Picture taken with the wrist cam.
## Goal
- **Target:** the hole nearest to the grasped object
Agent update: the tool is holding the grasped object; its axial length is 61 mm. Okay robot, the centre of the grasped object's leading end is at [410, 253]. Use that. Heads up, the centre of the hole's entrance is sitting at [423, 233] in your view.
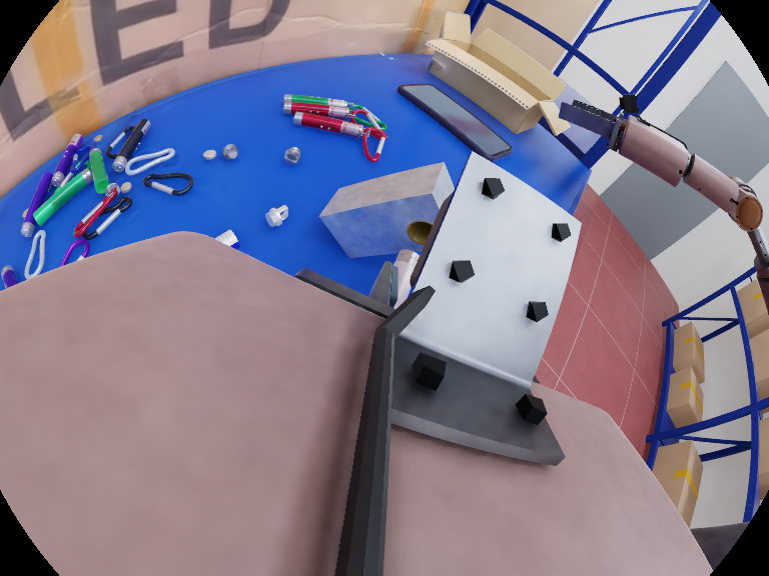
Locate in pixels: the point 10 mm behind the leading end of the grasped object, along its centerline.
[404, 269]
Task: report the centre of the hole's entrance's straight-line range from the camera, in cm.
15.8 cm
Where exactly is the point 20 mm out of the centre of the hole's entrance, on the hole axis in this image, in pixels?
[413, 261]
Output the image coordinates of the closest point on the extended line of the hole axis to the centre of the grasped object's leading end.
[419, 243]
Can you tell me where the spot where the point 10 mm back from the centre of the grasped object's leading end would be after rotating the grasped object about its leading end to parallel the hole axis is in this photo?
[405, 267]
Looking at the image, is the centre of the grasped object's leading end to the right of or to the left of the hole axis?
left
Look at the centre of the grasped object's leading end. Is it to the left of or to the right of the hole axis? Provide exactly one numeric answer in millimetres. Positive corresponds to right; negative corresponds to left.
-2.4
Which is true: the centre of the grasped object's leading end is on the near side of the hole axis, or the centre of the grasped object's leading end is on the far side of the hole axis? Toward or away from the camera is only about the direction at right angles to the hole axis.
far side
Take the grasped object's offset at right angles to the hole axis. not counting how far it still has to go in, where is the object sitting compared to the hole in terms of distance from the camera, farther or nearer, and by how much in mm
farther, 10.0 mm
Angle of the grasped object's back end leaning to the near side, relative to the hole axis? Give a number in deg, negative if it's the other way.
-13
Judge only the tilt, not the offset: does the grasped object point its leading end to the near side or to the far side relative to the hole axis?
near side
